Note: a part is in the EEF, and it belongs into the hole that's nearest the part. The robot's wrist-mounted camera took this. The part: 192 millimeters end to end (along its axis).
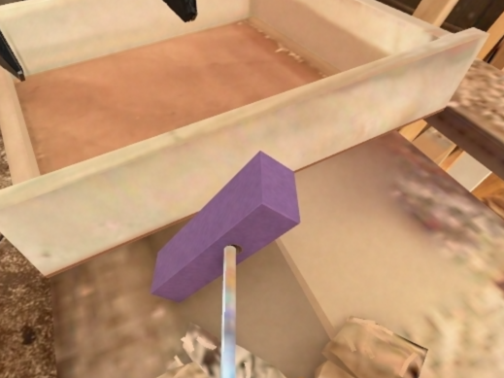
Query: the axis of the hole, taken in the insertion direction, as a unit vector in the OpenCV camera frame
[0.05, -0.82, 0.57]
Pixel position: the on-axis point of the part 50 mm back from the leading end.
(228, 333)
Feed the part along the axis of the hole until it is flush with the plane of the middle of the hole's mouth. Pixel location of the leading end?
(230, 246)
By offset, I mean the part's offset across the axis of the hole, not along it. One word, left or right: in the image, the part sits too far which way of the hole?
left
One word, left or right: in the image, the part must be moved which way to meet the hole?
right
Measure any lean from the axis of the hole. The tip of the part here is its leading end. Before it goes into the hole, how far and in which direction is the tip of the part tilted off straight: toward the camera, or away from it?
8° away from the camera
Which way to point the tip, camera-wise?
Toward the camera.
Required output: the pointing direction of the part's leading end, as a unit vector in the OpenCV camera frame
[0.04, -0.74, 0.67]
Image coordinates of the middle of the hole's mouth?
(233, 249)
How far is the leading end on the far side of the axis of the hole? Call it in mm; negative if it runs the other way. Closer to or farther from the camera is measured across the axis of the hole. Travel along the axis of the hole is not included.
-3
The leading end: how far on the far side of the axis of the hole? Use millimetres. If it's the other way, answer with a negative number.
-3
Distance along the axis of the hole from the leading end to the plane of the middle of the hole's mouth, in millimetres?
1 mm
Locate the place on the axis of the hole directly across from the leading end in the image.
(233, 250)
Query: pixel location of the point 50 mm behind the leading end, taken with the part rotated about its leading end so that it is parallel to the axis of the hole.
(227, 339)
